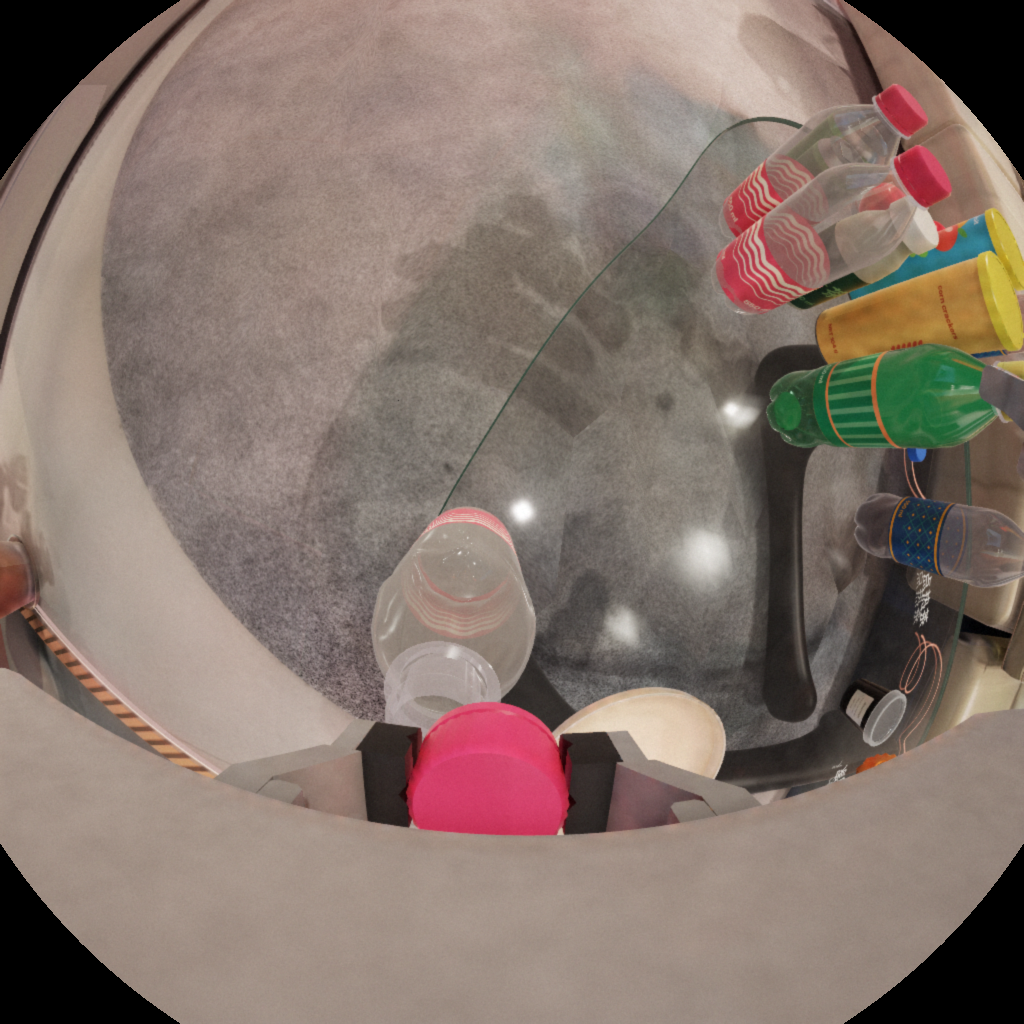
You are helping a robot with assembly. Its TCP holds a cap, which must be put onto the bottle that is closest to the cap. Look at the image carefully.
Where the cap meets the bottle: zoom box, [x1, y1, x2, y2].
[310, 600, 640, 930]
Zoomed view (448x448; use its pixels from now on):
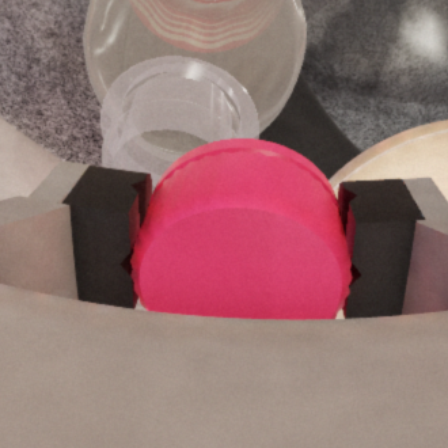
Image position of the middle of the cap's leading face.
[244, 222]
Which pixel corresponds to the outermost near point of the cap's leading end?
[252, 138]
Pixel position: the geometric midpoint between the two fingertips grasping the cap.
[244, 213]
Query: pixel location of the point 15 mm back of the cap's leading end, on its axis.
[241, 272]
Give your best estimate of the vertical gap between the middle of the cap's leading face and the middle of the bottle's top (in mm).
11.0 mm
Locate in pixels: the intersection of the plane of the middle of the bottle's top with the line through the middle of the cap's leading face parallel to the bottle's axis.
[243, 183]
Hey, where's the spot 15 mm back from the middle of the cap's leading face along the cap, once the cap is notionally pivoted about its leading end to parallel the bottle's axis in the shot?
[246, 286]
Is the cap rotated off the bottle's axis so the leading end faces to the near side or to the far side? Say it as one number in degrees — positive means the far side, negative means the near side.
11
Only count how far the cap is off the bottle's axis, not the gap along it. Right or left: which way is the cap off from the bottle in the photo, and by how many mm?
Right, 12.9 mm
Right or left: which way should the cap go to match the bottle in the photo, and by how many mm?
Left, 12.9 mm
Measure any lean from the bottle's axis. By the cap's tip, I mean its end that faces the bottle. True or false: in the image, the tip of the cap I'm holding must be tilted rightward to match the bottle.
False
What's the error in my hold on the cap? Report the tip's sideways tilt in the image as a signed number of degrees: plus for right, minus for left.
4°
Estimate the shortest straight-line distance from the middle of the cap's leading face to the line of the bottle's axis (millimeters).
12.9 mm
